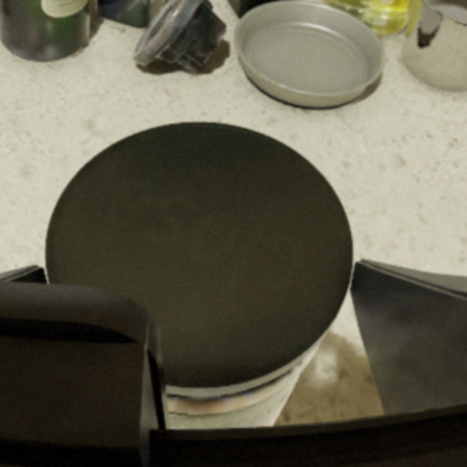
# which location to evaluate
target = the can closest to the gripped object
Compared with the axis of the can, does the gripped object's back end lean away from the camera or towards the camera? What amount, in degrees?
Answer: 8° towards
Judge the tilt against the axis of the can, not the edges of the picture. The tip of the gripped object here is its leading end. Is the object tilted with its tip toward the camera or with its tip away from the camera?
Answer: It's tilted 8° with its tip away from the camera.
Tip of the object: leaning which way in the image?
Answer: Right
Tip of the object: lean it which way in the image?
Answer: Left
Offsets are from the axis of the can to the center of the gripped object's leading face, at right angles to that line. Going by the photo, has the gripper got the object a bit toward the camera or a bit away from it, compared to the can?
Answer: A bit away from the camera, 1.6 mm.
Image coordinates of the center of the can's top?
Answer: (195, 276)
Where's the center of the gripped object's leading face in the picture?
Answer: (199, 255)
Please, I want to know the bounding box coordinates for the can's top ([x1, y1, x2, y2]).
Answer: [54, 174, 330, 401]
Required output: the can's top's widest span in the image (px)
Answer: 277
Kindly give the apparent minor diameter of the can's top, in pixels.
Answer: 222
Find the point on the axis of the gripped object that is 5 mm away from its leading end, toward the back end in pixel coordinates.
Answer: (199, 246)
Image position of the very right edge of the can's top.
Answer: (333, 293)
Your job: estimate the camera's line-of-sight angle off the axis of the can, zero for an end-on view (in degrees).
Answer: 33
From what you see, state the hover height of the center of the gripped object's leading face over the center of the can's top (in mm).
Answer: 8.1
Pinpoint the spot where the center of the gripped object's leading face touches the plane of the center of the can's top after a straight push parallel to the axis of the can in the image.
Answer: (196, 271)
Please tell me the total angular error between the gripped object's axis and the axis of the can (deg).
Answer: 9
